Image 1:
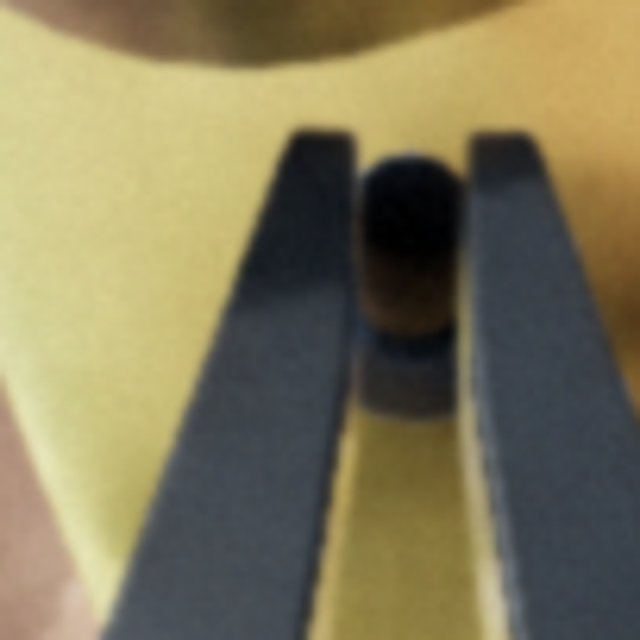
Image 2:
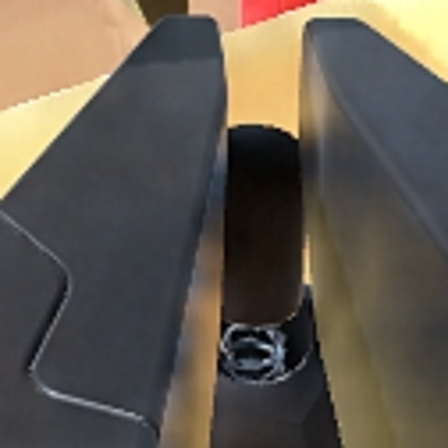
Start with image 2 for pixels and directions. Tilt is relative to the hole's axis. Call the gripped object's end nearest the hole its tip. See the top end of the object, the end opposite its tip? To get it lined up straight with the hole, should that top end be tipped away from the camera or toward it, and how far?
Toward the camera, 20 degrees.
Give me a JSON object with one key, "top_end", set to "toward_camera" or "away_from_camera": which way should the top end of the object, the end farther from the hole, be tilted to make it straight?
{"top_end": "toward_camera"}
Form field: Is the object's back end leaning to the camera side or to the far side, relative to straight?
The back end leans 20° to the far side.
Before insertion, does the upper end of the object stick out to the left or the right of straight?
right
